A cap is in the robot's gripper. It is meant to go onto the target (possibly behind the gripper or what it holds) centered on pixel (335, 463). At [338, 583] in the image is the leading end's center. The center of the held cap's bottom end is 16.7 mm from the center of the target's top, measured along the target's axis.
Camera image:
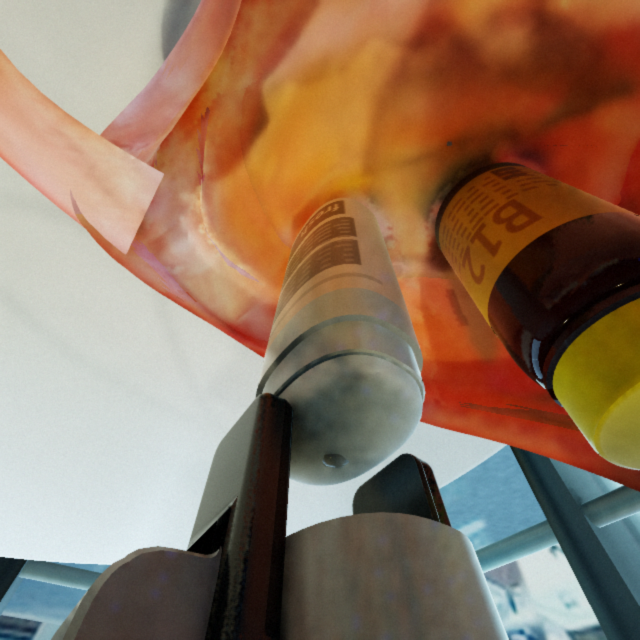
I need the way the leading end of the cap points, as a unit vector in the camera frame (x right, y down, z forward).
[-0.04, -0.55, 0.84]
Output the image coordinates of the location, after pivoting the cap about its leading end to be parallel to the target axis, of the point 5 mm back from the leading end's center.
[338, 626]
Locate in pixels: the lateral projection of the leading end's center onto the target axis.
[337, 570]
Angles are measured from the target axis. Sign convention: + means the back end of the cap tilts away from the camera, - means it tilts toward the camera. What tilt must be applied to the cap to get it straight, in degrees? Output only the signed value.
+2
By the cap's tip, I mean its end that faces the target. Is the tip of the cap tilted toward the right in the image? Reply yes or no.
no
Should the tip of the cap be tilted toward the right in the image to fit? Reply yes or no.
yes
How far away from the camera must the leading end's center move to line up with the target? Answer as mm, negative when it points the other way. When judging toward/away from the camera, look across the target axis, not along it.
-5
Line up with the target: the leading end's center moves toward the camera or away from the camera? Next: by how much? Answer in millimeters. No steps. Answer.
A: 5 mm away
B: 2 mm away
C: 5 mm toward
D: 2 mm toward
C
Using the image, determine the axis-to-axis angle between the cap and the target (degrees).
4°
